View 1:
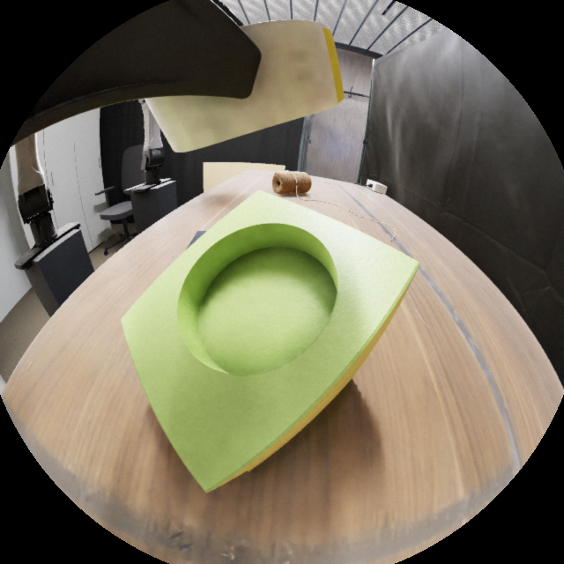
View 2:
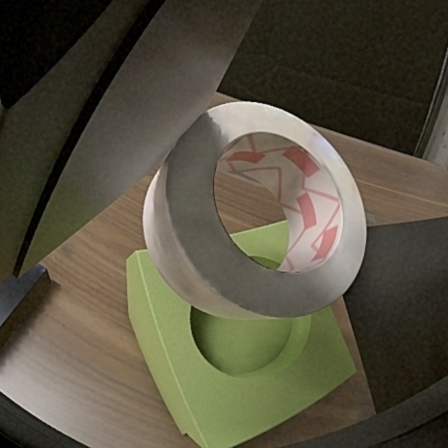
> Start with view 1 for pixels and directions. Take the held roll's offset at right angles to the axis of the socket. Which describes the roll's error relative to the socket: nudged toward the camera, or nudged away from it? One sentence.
It's nudged away from the camera.
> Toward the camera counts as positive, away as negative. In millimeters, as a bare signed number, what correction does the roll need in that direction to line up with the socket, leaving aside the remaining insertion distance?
37.0
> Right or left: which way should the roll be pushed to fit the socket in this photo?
It should be pushed to the left.
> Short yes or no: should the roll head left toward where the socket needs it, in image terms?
Yes
